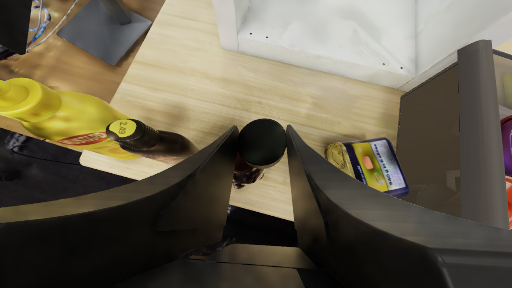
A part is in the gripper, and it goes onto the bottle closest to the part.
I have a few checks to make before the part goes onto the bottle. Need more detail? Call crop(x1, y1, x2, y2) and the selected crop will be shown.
crop(180, 80, 310, 210)
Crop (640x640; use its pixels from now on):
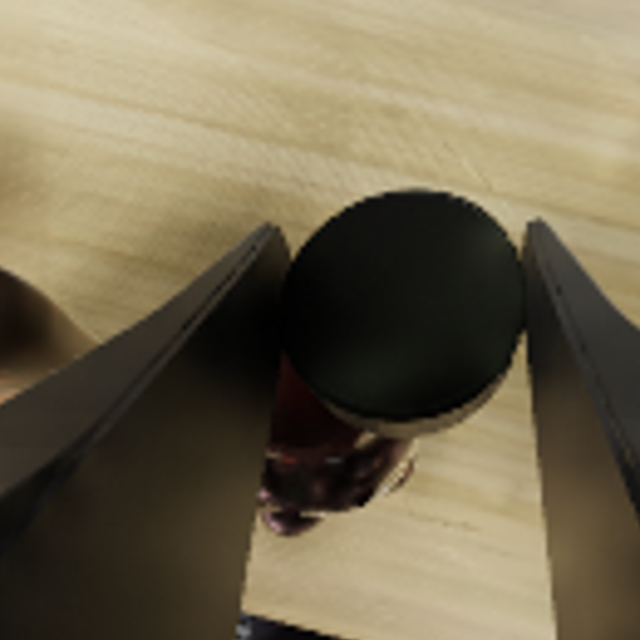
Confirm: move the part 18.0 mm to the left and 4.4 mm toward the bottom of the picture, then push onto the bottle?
Not yet. Swing the part's tail end 8° to the right, pivoting on its bottom. Then make that move, and push it straight on.
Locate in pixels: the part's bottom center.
(406, 325)
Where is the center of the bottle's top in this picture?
(303, 363)
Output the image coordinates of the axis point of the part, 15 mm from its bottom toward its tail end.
(399, 302)
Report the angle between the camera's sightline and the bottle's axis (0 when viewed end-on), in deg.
12
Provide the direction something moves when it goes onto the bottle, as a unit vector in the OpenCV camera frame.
[-0.03, 0.26, 0.96]
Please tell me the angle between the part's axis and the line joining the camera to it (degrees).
14
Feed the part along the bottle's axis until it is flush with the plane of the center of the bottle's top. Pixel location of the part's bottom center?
(401, 340)
